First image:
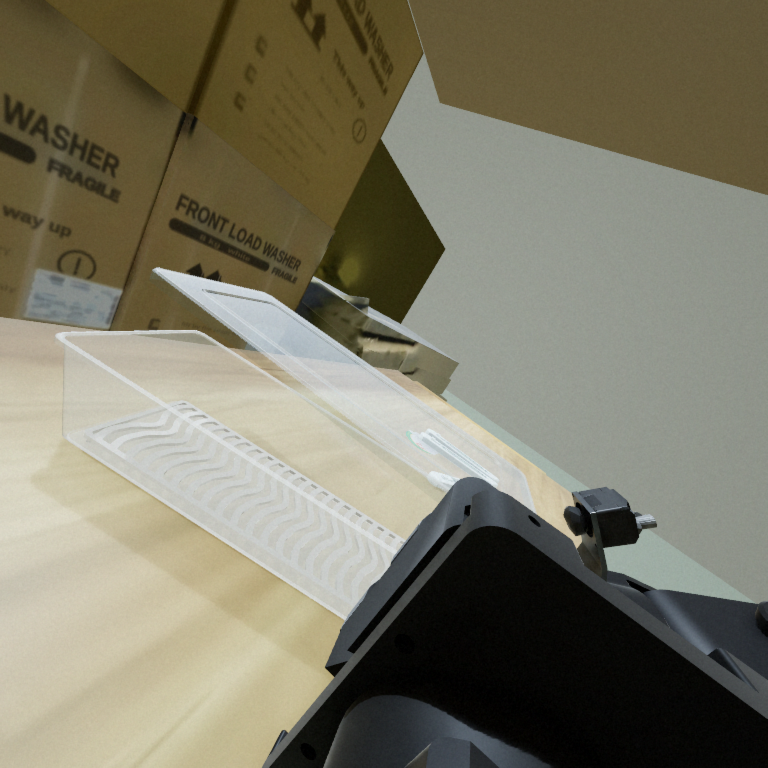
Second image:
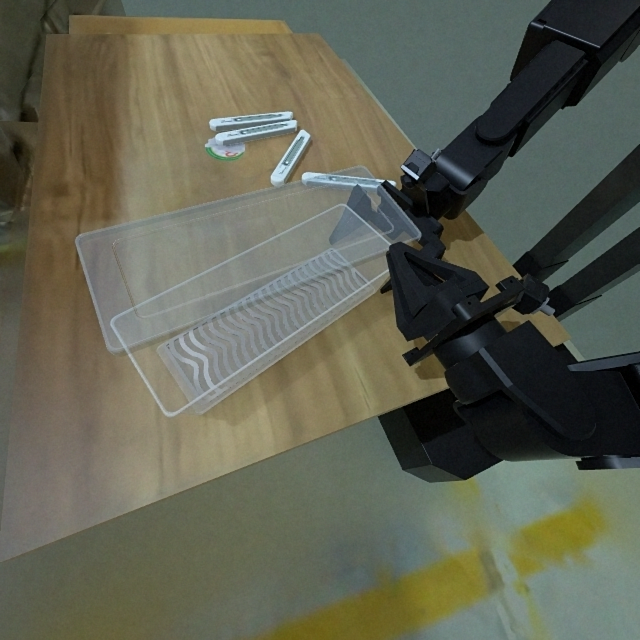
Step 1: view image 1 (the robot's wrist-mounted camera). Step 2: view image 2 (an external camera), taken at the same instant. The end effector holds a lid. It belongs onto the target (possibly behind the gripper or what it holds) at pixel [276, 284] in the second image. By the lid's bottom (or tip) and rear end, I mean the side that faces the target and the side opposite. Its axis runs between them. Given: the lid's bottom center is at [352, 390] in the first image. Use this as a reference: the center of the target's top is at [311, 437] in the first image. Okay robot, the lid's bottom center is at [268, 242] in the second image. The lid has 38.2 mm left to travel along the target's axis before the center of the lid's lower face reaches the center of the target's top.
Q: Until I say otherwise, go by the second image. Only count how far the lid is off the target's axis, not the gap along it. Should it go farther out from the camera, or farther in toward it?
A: Farther in toward the camera, 20.9 mm.

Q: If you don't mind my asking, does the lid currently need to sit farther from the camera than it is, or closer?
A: closer

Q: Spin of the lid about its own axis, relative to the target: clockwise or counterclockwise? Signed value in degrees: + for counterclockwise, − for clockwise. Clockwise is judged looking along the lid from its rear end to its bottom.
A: -10

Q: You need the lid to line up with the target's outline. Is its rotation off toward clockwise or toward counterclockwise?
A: It's off toward clockwise.

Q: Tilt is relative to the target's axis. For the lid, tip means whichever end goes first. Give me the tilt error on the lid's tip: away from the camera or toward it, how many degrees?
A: Away from the camera, 2°

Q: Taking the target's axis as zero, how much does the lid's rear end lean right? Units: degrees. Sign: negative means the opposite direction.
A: 2

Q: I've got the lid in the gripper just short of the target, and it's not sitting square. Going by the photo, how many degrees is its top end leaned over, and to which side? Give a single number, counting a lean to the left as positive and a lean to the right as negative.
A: -2°

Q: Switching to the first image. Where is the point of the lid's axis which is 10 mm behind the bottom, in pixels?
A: [359, 379]

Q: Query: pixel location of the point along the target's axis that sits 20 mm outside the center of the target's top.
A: [324, 414]

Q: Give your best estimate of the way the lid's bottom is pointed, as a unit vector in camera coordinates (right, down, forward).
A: [-0.51, 0.81, 0.28]

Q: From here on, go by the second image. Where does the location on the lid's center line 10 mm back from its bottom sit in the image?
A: [268, 234]

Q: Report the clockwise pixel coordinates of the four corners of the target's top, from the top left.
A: [106, 319], [343, 201], [408, 257], [167, 421]

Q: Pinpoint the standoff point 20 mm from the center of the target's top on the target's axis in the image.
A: [276, 272]

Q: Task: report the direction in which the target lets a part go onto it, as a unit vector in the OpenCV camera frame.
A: [-0.11, 0.49, 0.86]

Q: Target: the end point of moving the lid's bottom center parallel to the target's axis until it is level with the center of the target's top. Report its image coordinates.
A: [269, 268]

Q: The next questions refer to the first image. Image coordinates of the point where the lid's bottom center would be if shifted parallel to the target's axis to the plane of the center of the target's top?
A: [328, 432]

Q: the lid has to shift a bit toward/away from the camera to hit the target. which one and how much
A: toward, 19.9 mm

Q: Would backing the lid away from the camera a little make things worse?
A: Yes
